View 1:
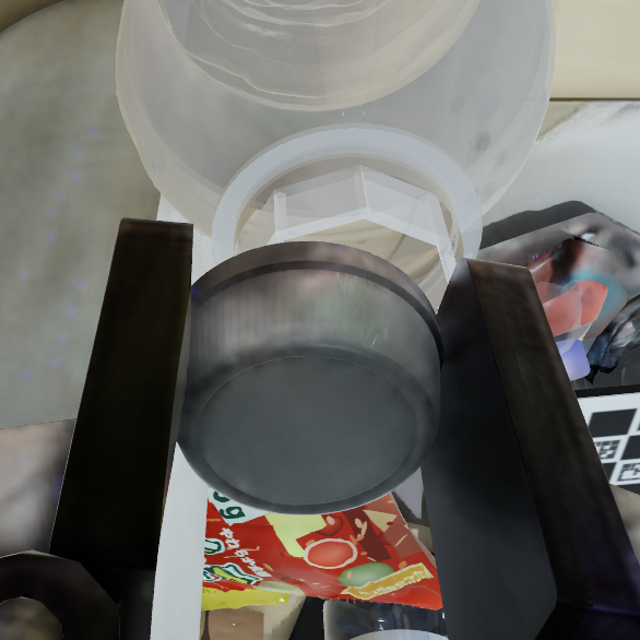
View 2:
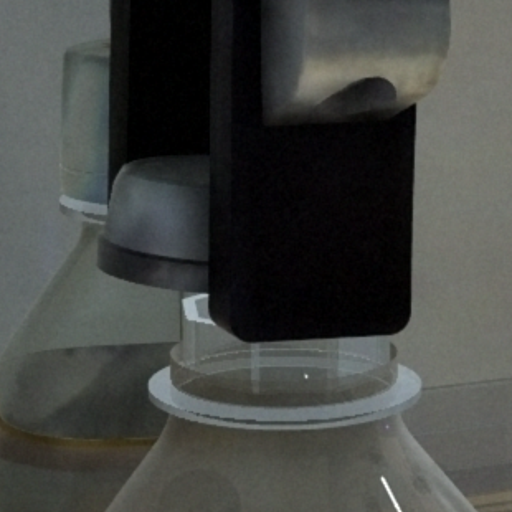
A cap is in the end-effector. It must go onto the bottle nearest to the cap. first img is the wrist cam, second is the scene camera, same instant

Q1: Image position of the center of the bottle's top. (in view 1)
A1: (351, 298)

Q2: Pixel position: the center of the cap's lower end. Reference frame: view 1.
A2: (301, 352)

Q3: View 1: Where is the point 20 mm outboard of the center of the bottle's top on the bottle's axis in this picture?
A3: (369, 457)

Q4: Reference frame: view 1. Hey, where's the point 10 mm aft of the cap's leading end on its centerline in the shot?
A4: (305, 425)

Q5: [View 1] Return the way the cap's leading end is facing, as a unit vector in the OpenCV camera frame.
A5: [0.03, -0.58, 0.82]

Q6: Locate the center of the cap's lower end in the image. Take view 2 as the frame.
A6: (225, 270)

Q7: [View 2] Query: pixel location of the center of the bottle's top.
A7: (284, 305)

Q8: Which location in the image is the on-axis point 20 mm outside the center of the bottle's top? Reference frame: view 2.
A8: (282, 132)

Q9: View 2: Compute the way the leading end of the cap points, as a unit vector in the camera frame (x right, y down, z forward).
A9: [-0.04, 0.98, 0.22]

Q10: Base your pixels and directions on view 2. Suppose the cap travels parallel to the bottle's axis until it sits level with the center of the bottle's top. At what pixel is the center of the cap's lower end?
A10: (226, 301)

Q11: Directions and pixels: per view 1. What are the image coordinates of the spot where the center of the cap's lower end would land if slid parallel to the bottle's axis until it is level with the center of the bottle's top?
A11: (300, 327)

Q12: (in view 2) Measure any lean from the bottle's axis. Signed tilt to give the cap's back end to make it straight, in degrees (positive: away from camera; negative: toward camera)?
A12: -2°

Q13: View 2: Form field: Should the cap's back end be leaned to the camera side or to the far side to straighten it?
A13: The back end should be leaned 2° to the camera side.

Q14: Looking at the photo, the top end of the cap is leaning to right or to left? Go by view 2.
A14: right

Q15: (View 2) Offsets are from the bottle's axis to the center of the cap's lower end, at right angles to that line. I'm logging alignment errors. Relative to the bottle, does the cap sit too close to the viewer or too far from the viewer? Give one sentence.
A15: It sits too far from the viewer.

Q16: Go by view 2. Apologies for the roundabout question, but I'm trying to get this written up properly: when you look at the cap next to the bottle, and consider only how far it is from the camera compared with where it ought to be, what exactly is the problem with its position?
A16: It's too far from the camera
